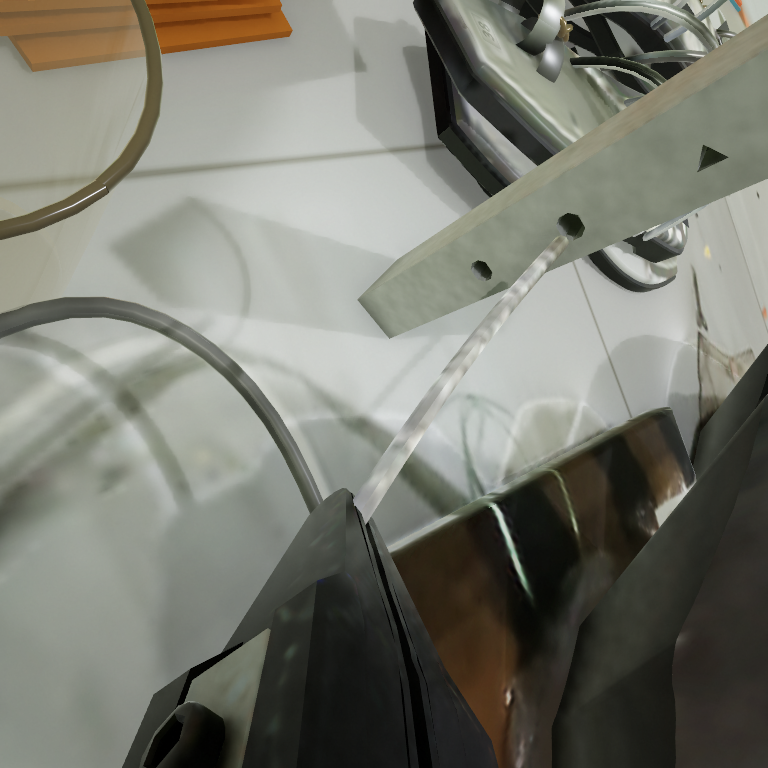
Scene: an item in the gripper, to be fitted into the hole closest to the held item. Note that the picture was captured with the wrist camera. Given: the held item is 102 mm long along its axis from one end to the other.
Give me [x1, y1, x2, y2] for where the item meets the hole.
[500, 200, 660, 360]
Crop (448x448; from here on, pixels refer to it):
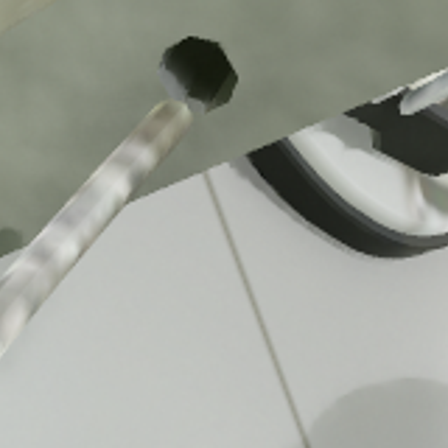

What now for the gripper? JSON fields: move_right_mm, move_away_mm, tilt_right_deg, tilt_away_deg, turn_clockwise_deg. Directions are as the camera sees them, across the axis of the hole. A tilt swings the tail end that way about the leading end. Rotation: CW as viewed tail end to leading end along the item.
{"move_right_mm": -0.3, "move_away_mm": 3.6, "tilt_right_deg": 1, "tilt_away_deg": -1, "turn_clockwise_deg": 0}

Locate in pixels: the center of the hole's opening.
(196, 75)

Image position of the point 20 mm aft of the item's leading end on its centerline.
(84, 241)

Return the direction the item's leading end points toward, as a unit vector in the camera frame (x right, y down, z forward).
[0.56, -0.67, 0.49]

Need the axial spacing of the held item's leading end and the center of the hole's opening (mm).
13.2

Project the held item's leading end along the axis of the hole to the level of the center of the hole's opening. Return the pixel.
(219, 47)

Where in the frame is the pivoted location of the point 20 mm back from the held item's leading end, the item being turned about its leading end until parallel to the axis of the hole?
(90, 241)

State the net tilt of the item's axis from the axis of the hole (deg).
1

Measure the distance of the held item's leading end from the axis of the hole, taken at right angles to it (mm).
3.6
